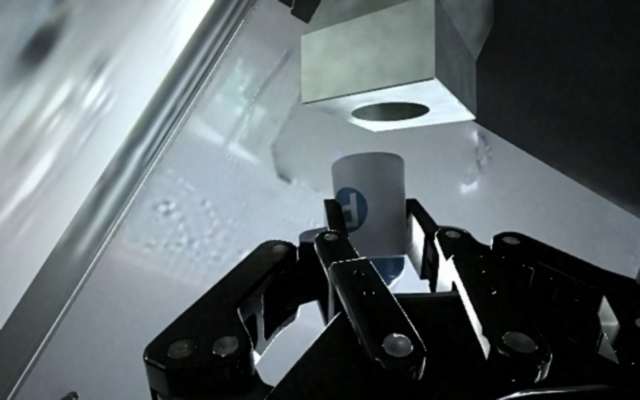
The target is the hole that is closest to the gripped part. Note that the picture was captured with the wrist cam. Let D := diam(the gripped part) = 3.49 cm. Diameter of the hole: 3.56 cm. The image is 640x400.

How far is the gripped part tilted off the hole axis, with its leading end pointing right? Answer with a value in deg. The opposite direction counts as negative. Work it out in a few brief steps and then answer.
Leading end at (367, 161)
30 mm back along its center line: (371, 223)
If it were straight, that would be at (367, 223)
The difference has a component of 4.1 px right
At about 2.15 px/mm, that's 4.1 / 2.15 = 1.9 mm
Its back end leans asin(1.9 / 30) = 4° that way, so its leading end points left
Answer: -4

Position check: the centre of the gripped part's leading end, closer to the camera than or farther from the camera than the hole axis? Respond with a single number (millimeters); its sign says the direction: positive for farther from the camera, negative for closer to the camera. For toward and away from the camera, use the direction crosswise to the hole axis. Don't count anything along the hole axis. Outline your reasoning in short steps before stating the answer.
Leading end at (367, 161), hole at (389, 112)
Gap along the axis ≈ 21.9 mm
Pushed straight in, it lands at (366, 115)
Its miss has a component of 1.4 px farther from the camera
Scale that way ≈ 0.52 px/mm
Offset = 1.4 / 0.52 = 2.7 mm
Answer: 2.7

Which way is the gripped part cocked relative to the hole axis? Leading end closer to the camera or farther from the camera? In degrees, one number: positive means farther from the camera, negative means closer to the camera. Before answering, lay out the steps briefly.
If it were straight, the gripped part would be seen about 83° from end-on
It's seen about 75° from end-on
Its back end leans 83 - 75 = 8° closer to the camera, so its leading end points farther from the camera
Answer: 8

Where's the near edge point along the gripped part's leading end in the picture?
(365, 150)

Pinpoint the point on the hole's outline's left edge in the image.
(351, 114)

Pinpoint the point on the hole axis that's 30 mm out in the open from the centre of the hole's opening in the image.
(390, 177)

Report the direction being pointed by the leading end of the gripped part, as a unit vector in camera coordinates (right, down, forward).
[-0.04, -0.99, 0.16]

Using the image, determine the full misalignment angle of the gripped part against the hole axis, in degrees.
9°
